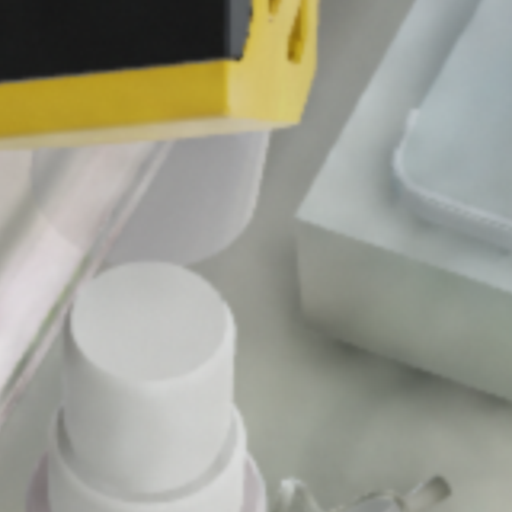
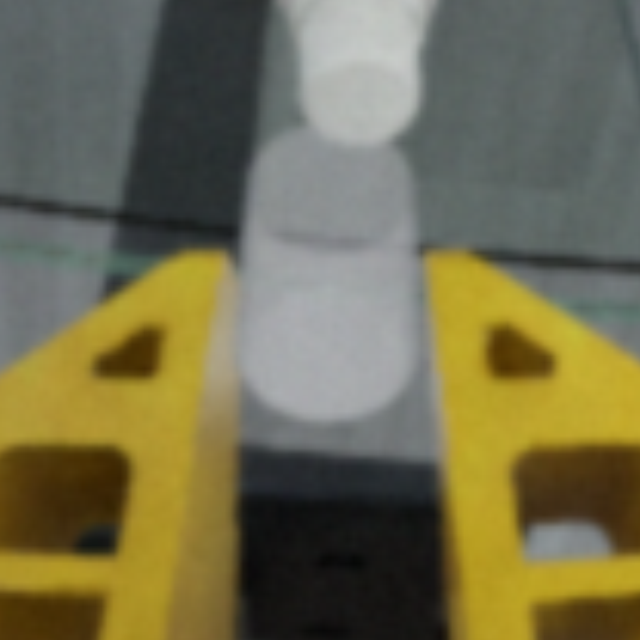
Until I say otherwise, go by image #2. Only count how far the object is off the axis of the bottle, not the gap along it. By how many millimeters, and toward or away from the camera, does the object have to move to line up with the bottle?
1.6 mm toward the camera.
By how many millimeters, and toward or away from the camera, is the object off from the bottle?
1.6 mm away from the camera.
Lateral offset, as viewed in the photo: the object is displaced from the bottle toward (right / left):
Left
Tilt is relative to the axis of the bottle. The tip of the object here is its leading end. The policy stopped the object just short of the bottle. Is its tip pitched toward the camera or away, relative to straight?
Its tip is pitched away from the camera.
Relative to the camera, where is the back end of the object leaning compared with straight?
Toward the camera
